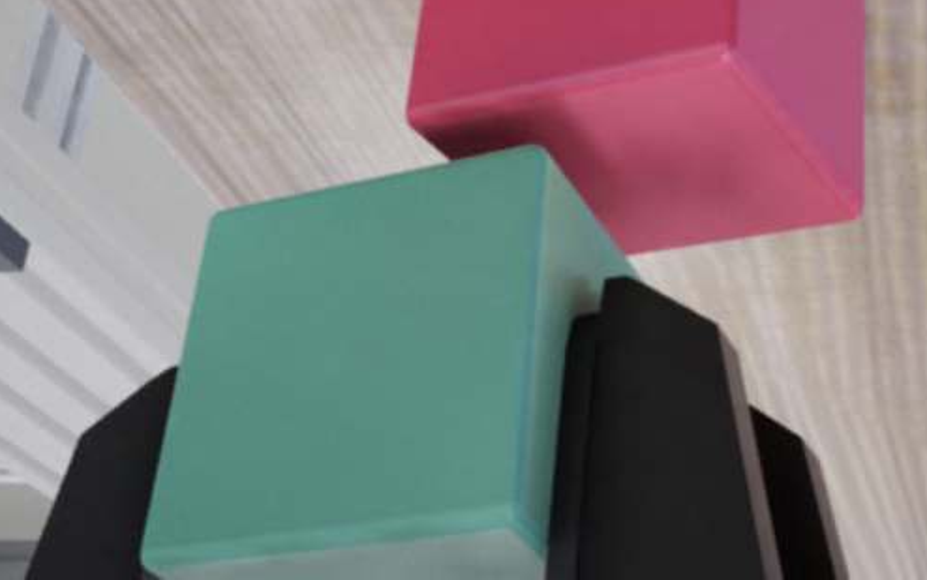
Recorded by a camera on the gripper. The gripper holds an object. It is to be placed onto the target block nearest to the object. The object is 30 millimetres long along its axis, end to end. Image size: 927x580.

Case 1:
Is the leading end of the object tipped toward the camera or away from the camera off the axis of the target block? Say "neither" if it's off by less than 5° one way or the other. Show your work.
If it were straight, the object would be seen about 66° from end-on
It's seen about 59° from end-on
Its back end leans 66 - 59 = 7° toward the camera, so its leading end points away from the camera
Final answer: away

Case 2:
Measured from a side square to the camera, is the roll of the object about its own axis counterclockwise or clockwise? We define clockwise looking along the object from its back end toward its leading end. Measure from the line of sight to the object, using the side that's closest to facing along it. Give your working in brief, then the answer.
Across its leading end, its midline runs from (300, 295) to (617, 236)
Square to the camera, that would run from (275, 249) to (628, 284)
So it's rolled about 30° counterclockwise
Final answer: counterclockwise

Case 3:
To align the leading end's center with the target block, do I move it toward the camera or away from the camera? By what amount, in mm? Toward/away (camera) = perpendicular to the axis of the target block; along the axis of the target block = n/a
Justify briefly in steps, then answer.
Leading end at (453, 267), target block at (640, 176)
Gap along the axis ≈ 7.8 mm
Pushed straight on, it lands at (463, 183)
Its miss has a component of 25.1 px away from the camera
Scale that way ≈ 5.5 px/mm
Offset = 25.1 / 5.5 = 4.6 mm
Final answer: 4.6 mm toward

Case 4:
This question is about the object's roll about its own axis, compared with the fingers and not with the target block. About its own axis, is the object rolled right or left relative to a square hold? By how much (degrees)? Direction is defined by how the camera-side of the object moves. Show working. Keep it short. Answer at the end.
Across its leading end, its midline runs from (300, 295) to (617, 236)
Square in the fingers, that would run from (301, 297) to (616, 235)
So it's rolled about 1° right
Final answer: 1° right

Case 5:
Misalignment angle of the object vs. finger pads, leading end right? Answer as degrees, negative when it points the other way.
0

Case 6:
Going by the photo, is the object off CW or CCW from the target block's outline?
It's off 5° CW.

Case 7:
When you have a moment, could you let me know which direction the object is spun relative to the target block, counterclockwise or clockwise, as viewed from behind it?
Clockwise

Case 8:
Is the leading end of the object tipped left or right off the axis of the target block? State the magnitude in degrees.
1° left

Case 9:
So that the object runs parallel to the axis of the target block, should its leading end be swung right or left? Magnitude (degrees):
1° right

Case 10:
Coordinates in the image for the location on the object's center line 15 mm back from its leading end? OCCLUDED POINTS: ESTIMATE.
(435, 433)

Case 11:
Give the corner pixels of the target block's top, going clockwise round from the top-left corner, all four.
(396, 123), (729, 54), (870, 225), (570, 270)

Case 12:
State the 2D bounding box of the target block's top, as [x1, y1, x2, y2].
[396, 54, 870, 270]

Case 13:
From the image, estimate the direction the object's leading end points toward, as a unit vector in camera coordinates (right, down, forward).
[0.05, -0.81, 0.59]

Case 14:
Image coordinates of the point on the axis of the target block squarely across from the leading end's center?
(634, 261)

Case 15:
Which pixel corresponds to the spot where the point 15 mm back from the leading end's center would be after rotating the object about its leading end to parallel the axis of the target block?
(430, 441)
